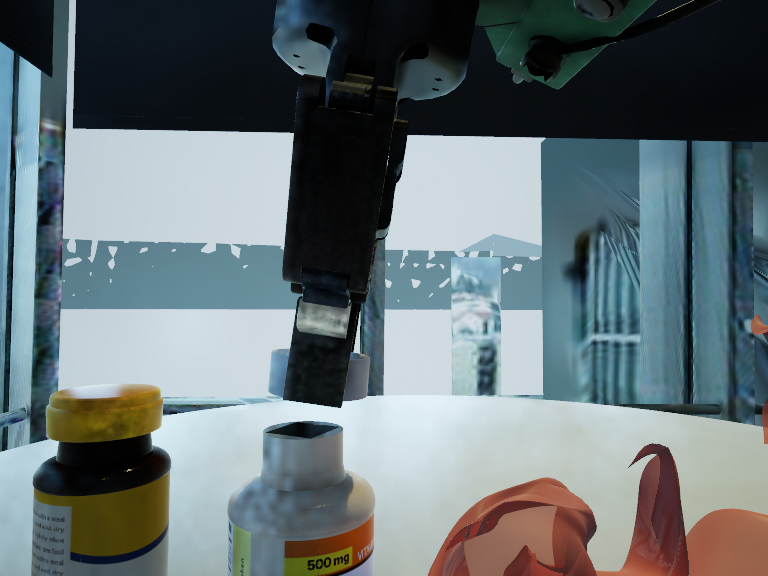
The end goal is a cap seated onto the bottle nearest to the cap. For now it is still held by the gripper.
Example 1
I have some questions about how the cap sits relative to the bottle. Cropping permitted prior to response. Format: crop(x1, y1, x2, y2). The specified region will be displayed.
crop(200, 320, 420, 540)
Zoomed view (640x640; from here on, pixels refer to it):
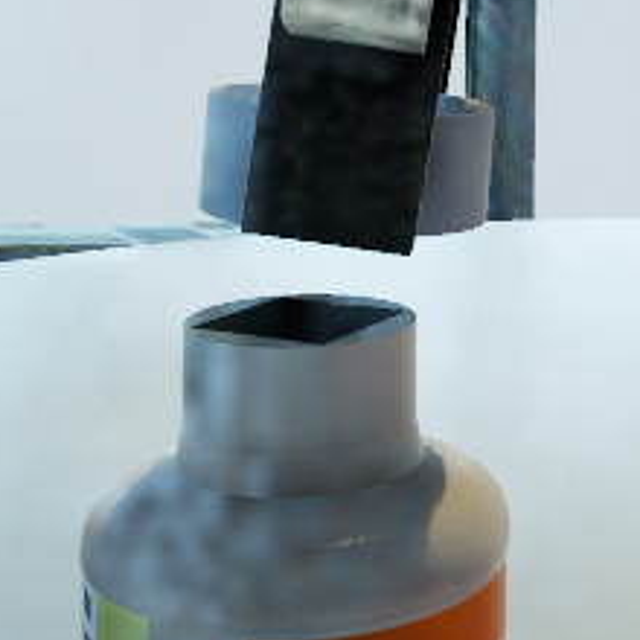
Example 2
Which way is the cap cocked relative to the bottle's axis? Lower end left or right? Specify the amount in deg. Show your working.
Lower end at (343, 210)
10 mm back along its center line: (349, 137)
If it were straight, that would be at (344, 137)
The difference has a component of 5.1 px right
At about 7.3 px/mm, that's 5.1 / 7.3 = 0.7 mm
Its tail end leans asin(0.7 / 10) = 4° that way, so its lower end points left
=> 4° left
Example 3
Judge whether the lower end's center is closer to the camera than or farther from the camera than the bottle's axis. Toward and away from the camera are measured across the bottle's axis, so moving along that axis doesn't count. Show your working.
Lower end at (343, 210), bottle at (300, 318)
Gap along the axis ≈ 13.6 mm
Pushed straight on, it lands at (343, 309)
Its miss has a component of 7.7 px farther from the camera
Scale that way ≈ 1.68 px/mm
Offset = 7.7 / 1.68 = 4.6 mm
=> Farther
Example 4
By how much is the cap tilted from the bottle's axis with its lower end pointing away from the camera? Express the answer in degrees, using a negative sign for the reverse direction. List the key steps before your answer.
If it were straight, the cap would be seen about 81° from end-on
It's seen about 80° from end-on
Its tail end leans 81 - 80 = 1° closer to the camera, so its lower end points farther from the camera
=> 1
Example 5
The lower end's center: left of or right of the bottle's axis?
Right
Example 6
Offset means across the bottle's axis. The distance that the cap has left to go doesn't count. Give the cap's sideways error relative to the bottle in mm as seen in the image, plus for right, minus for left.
+5.7 mm
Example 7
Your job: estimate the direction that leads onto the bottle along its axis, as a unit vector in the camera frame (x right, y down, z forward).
[0.00, 1.00, -0.04]
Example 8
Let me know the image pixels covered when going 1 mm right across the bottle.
7.6
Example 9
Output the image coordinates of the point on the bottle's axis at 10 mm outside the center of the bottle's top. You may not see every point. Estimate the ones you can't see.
(301, 243)
